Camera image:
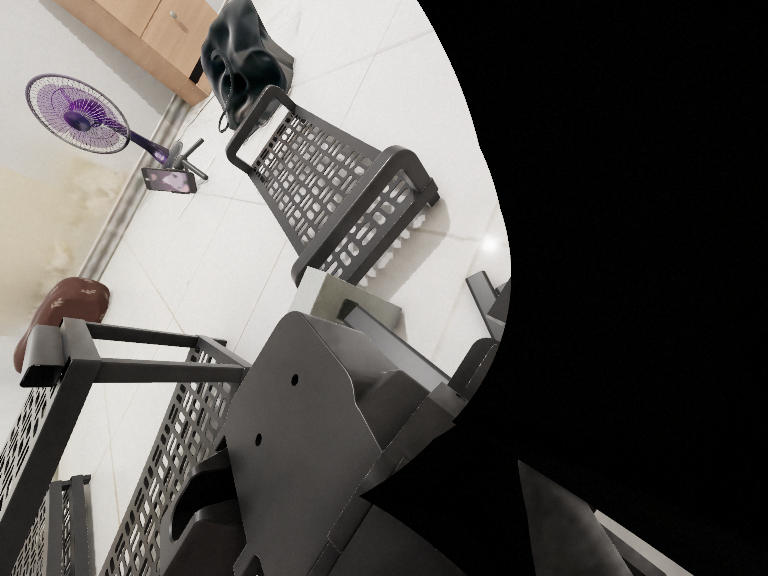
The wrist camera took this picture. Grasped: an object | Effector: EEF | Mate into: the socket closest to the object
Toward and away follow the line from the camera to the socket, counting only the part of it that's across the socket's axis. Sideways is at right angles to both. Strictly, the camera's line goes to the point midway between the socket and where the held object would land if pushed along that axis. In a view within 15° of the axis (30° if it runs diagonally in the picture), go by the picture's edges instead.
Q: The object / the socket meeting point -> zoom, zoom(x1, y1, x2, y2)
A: zoom(290, 270, 430, 410)
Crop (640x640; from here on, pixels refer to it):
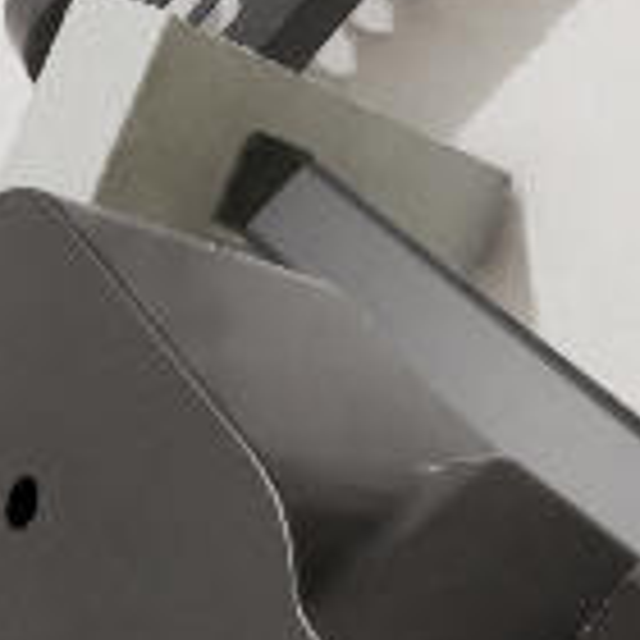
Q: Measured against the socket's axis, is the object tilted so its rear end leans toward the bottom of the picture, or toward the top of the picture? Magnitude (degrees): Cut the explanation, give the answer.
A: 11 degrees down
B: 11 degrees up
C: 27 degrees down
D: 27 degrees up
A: A
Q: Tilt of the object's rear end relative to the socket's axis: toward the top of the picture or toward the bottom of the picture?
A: Down
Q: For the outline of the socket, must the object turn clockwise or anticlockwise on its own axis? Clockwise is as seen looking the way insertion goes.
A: Anticlockwise
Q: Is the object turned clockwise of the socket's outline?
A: Yes.
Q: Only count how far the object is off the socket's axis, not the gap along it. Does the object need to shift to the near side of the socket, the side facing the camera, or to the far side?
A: far
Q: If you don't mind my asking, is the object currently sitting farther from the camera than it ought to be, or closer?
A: closer
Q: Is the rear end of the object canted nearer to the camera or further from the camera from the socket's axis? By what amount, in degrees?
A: Nearer, 2 degrees
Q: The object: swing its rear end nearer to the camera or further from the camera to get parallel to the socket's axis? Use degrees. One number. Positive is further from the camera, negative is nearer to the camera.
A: 2
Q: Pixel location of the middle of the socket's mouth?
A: (265, 192)
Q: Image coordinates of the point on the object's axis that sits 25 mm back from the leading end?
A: (371, 282)
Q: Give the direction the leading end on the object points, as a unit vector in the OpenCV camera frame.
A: [-0.64, -0.41, 0.66]
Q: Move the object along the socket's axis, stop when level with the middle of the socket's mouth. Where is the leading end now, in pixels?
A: (254, 199)
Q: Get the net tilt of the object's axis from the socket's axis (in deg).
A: 12 degrees
